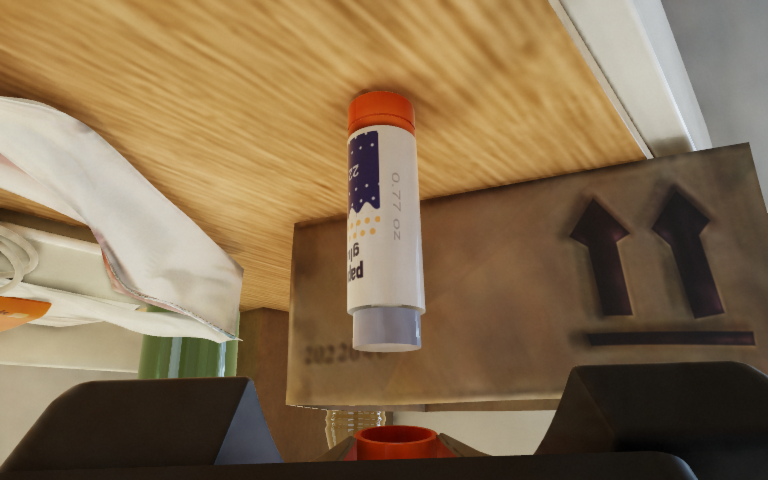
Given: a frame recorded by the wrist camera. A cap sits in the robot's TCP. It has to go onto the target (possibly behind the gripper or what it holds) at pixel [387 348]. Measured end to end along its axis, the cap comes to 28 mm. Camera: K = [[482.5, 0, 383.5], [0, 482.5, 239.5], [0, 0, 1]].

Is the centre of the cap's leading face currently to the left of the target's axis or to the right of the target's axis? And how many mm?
2.7 mm right
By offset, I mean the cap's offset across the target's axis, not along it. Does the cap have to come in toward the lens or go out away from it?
in
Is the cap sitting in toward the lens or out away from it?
out
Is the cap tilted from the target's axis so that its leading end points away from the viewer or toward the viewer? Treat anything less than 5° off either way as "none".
toward
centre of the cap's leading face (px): (396, 433)
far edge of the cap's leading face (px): (395, 424)
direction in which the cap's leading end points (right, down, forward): [-0.01, -0.99, 0.17]
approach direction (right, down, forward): [0.00, -0.94, 0.34]
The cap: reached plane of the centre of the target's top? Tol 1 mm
no
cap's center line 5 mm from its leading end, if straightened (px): (396, 450)
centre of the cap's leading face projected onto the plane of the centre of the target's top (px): (395, 352)
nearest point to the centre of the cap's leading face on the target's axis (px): (387, 435)
